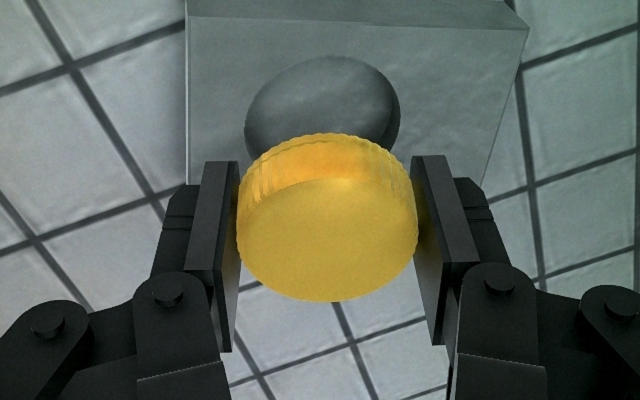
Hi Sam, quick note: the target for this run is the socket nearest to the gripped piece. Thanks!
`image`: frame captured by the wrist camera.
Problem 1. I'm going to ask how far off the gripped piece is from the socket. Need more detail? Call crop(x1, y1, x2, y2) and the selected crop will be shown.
crop(100, 0, 460, 360)
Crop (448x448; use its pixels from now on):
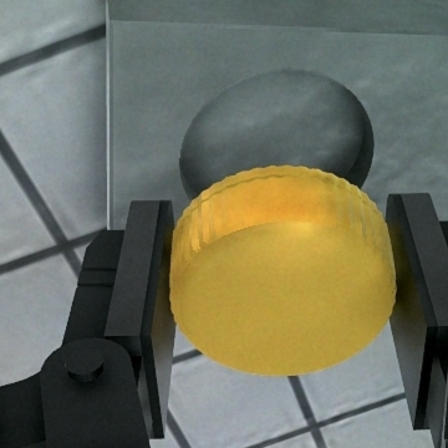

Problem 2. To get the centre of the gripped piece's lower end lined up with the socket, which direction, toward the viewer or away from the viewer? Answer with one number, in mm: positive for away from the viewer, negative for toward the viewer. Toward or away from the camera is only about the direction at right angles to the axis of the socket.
2

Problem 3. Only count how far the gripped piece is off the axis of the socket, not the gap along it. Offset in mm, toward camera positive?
2 mm

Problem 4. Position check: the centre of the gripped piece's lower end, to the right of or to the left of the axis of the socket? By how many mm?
5 mm left

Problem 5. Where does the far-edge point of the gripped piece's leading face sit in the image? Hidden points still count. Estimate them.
(306, 325)

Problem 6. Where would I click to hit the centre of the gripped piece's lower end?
(280, 253)

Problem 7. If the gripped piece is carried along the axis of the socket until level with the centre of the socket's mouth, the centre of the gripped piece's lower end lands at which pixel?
(252, 162)

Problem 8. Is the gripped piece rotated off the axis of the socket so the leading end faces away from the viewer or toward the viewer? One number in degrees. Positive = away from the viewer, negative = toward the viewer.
-1.3

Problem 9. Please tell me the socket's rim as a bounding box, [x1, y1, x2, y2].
[180, 69, 374, 239]

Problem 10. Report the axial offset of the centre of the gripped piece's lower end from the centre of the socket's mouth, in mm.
31

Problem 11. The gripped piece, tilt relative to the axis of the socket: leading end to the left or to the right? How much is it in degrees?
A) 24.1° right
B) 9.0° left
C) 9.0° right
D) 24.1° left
C

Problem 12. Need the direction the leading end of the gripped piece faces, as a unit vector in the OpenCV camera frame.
[-0.04, -0.66, 0.75]

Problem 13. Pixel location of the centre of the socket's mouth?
(278, 159)

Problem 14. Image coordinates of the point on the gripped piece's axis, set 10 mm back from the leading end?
(282, 291)

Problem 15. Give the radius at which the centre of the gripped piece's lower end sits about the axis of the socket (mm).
6
